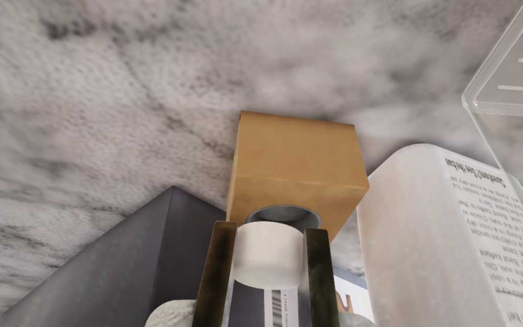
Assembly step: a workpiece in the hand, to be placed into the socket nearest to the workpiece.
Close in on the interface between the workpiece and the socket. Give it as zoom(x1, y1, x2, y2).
zoom(160, 137, 350, 327)
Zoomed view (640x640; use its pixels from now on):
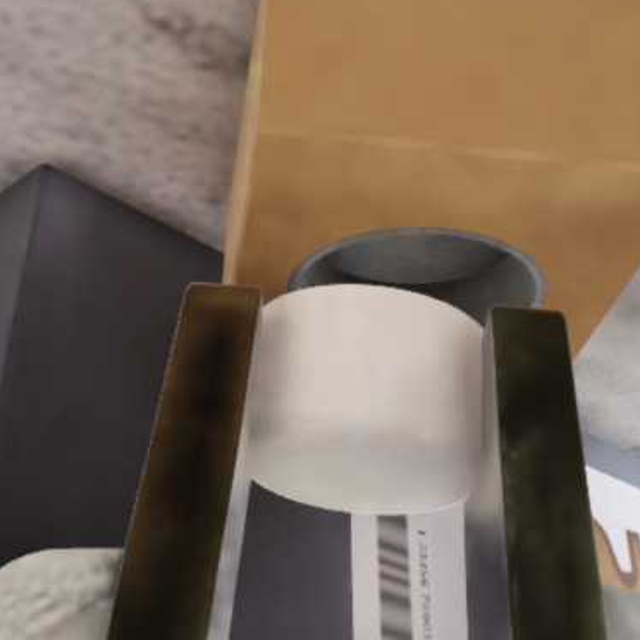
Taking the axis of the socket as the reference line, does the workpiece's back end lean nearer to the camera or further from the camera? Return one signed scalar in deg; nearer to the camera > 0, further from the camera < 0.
0
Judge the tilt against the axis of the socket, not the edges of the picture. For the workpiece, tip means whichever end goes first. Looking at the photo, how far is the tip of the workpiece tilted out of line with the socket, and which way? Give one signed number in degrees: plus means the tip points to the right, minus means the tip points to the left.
5°
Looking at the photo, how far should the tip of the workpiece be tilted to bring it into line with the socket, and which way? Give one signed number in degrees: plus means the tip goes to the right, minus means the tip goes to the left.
-5°
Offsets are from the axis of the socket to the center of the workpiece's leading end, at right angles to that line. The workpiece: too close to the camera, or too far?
Too close
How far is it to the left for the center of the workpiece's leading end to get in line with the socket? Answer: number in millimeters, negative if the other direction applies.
-5.0
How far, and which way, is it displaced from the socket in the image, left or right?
5.0 mm left
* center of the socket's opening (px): (416, 294)
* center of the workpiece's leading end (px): (370, 342)
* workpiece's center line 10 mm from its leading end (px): (363, 436)
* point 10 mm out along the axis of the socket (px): (420, 381)
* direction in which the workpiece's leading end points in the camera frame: [0.09, -0.77, 0.64]
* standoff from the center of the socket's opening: 6.6 mm
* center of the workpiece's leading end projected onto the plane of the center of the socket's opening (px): (369, 286)
